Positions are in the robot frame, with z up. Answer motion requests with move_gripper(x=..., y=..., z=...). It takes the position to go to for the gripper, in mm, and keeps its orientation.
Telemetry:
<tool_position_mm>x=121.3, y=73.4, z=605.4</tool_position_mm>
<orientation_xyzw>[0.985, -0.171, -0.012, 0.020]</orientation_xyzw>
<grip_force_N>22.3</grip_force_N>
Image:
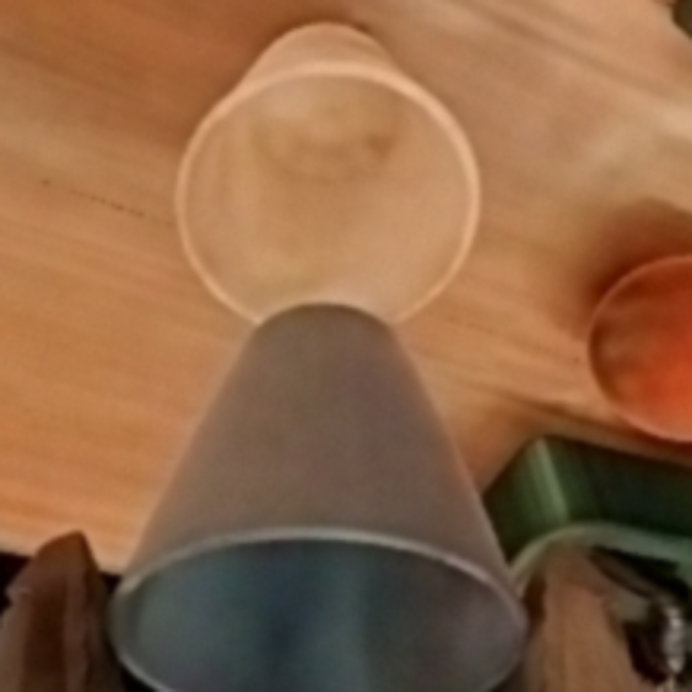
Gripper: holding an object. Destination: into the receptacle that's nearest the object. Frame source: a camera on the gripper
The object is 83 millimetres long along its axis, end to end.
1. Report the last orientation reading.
[0.985, -0.171, -0.012, 0.020]

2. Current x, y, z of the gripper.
x=121.3, y=73.4, z=605.4
